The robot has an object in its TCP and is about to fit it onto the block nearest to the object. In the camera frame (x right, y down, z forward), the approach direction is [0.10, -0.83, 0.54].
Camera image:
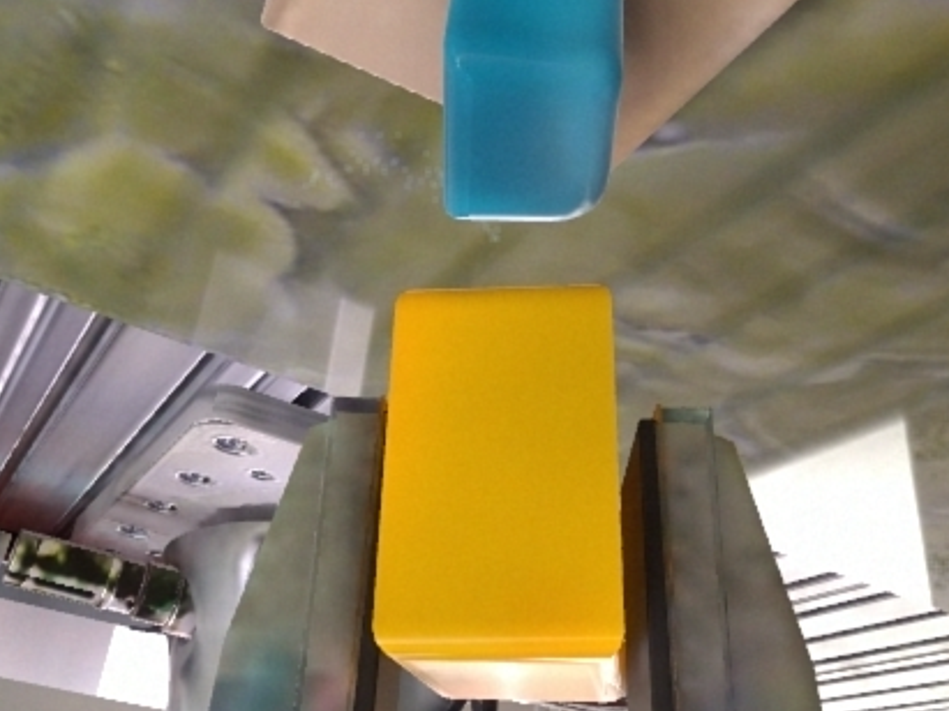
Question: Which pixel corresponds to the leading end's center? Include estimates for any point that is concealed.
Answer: (515,354)
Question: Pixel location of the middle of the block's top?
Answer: (526,157)
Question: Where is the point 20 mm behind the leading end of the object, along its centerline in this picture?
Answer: (513,552)
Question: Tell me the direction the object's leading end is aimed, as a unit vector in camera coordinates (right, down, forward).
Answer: [0.04, -0.89, 0.46]
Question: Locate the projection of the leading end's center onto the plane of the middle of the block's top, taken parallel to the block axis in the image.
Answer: (531,148)
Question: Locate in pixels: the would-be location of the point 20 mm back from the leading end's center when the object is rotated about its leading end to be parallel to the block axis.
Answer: (500,545)
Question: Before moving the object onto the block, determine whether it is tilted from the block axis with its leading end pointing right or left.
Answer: Left
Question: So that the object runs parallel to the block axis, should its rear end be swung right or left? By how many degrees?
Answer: 3.6 deg left
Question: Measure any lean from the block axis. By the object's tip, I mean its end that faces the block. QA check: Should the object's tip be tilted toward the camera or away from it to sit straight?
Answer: The tip should be tilted 5.8° away from the camera.
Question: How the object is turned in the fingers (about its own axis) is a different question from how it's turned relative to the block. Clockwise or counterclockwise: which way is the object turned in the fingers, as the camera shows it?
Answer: counterclockwise
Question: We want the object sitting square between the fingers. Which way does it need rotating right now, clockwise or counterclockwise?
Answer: It needs rotating clockwise, by 6.2°.
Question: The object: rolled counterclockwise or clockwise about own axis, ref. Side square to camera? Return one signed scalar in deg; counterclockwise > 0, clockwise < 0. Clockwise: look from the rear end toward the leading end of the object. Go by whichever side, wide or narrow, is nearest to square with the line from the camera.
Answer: 6.0
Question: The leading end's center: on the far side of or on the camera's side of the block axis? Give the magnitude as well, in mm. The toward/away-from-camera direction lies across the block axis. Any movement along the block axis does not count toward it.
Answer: 1.6 mm to the camera's side
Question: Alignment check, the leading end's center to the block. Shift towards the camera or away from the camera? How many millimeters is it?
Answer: 1.6 mm away
